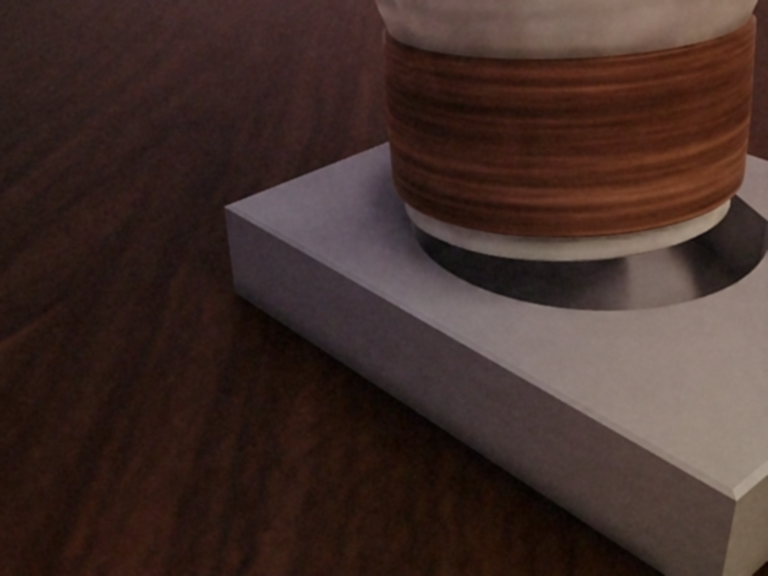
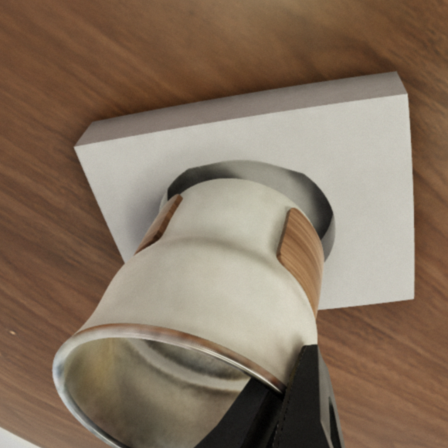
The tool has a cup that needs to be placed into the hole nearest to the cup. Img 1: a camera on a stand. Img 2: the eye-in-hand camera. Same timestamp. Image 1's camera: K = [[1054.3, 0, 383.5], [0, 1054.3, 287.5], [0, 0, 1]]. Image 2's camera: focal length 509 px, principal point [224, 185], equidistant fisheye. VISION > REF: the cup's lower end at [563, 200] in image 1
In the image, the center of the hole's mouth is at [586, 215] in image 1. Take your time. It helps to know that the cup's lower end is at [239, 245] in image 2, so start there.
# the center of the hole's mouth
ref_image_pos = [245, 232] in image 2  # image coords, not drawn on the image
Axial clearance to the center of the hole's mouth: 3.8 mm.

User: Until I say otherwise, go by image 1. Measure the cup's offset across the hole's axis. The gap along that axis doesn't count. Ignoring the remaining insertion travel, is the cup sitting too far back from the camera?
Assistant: No.

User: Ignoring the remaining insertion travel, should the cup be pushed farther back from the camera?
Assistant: Yes.

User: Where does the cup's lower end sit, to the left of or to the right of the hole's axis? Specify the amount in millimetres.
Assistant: Left, 4.7 mm

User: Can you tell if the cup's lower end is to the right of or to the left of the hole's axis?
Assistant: Left

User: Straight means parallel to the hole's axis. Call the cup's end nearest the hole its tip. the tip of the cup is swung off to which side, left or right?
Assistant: right

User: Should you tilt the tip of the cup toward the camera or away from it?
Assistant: away

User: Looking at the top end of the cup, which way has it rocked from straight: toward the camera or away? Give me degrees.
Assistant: Away from the camera, 6°

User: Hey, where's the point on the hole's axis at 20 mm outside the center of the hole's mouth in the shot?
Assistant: [592, 125]

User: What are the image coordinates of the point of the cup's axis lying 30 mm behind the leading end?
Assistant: [563, 53]

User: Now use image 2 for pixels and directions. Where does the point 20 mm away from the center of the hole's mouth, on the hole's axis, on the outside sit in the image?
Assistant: [240, 265]

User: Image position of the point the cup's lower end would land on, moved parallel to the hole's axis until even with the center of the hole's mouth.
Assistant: [240, 240]

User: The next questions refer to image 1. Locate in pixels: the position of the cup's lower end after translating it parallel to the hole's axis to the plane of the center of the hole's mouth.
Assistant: [562, 216]

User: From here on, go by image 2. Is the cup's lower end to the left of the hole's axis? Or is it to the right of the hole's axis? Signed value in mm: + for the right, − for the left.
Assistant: -1.6
